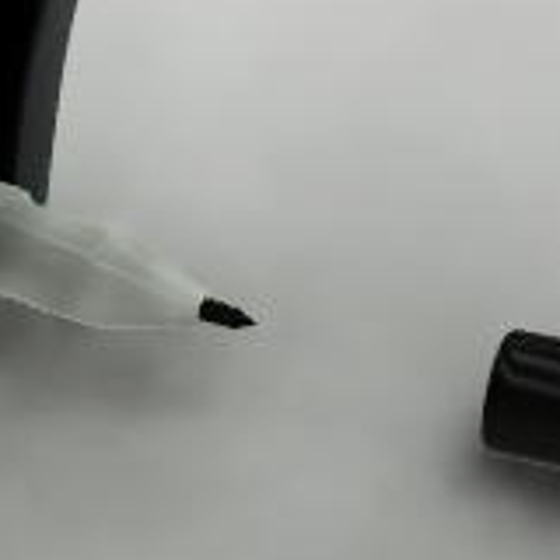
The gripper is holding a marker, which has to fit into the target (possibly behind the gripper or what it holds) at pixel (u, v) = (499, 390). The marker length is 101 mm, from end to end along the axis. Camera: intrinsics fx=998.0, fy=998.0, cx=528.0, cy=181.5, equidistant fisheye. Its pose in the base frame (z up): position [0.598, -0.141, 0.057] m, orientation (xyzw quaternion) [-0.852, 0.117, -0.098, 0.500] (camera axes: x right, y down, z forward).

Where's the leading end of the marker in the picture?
(257, 325)

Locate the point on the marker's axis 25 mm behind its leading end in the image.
(11, 247)

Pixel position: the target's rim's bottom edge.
(487, 443)

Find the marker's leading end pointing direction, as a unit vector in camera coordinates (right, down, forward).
[0.97, 0.23, -0.10]

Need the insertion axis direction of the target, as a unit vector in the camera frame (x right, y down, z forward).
[0.96, 0.16, -0.21]

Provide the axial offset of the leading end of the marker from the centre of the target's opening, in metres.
0.0200 m

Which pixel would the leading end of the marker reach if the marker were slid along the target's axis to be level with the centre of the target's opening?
(492, 379)

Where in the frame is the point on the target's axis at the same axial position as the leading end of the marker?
(272, 337)

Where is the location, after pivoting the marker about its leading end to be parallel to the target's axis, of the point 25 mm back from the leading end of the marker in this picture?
(27, 263)

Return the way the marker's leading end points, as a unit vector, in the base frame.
[0.87, -0.48, -0.11]

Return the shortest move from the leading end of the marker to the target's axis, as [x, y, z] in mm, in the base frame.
[1.1, 1.7, -2.7]

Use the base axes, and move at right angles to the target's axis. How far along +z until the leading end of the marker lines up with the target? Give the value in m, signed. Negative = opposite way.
-0.0027

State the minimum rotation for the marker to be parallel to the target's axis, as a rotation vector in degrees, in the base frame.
[-3, -6, -4]

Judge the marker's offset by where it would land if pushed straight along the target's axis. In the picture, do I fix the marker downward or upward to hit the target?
Fix it downward in the picture.

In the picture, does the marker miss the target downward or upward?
It misses upward in the picture.

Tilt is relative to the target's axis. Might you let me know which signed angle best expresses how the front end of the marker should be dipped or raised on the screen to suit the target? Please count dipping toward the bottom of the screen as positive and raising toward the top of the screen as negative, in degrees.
-2°

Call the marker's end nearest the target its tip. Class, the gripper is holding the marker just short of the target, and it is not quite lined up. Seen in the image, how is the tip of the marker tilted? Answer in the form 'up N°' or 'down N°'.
down 2°

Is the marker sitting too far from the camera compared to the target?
No

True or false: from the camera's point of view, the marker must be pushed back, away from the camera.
True
